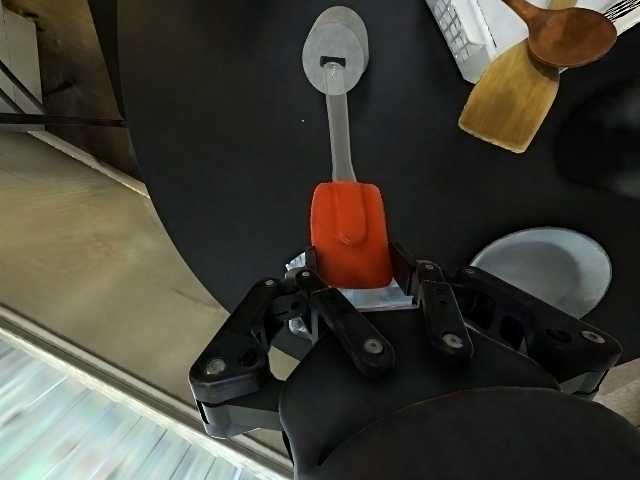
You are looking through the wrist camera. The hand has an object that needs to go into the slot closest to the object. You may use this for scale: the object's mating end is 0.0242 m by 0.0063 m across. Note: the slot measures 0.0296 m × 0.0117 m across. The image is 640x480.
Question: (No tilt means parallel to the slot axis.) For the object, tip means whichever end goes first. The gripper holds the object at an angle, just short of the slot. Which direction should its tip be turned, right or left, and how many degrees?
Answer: Right, 15 degrees
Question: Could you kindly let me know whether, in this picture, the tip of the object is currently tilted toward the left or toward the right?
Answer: The tip is tilted toward the left.
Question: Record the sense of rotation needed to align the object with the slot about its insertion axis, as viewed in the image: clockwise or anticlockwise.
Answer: anticlockwise
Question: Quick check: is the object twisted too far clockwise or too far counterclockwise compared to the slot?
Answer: clockwise
